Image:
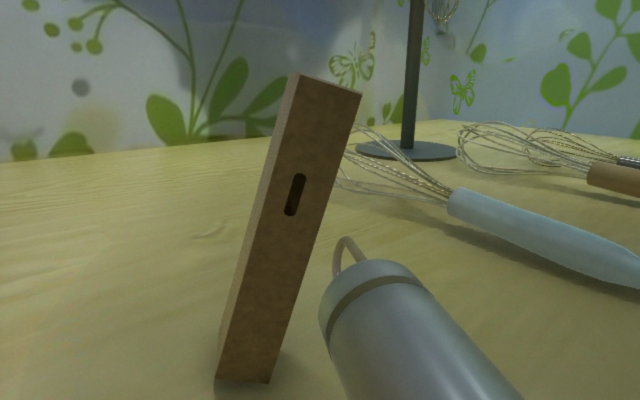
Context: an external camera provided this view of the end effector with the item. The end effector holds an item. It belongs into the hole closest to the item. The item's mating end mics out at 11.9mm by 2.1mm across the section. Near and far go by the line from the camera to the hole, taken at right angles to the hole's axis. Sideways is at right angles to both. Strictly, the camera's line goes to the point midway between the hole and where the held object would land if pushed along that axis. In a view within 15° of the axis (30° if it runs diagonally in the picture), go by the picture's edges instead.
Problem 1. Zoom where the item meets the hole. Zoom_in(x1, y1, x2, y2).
zoom_in(250, 120, 470, 340)
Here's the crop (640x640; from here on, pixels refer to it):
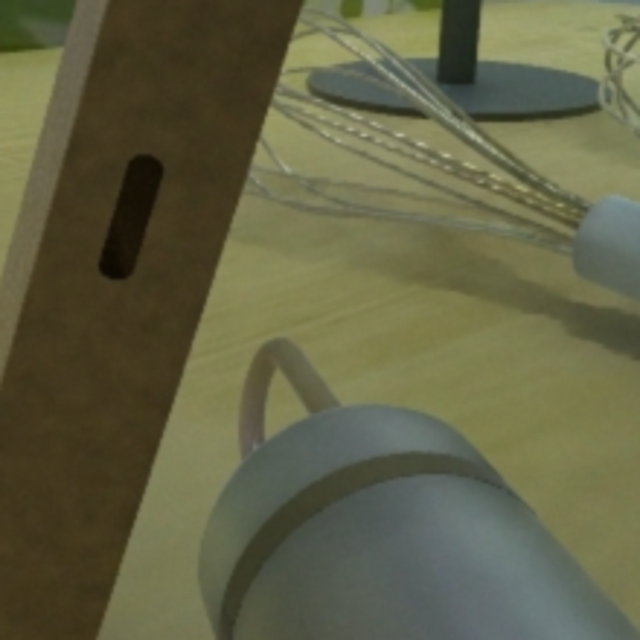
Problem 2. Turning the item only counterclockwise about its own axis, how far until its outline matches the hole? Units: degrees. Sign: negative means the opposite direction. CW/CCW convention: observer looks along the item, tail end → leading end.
-6
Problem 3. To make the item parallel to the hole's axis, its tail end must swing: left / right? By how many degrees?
left, 1°
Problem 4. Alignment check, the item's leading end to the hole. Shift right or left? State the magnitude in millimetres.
left, 3.2 mm
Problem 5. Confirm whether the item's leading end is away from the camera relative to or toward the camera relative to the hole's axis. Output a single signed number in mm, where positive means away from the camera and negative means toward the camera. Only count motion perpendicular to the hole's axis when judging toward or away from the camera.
6.6
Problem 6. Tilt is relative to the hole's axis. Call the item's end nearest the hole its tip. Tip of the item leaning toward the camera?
Yes
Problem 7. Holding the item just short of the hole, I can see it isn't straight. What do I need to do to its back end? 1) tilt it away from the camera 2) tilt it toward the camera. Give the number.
2
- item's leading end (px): x=252, y=381
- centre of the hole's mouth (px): x=130, y=218
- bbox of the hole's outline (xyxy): [98, 155, 163, 279]
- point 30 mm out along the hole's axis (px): x=182, y=333
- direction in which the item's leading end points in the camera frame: [-0.23, -0.33, 0.92]
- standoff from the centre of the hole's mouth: 29.7 mm
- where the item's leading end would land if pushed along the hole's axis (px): x=186, y=258
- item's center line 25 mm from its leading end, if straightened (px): x=352, y=565
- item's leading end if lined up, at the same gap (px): x=181, y=331
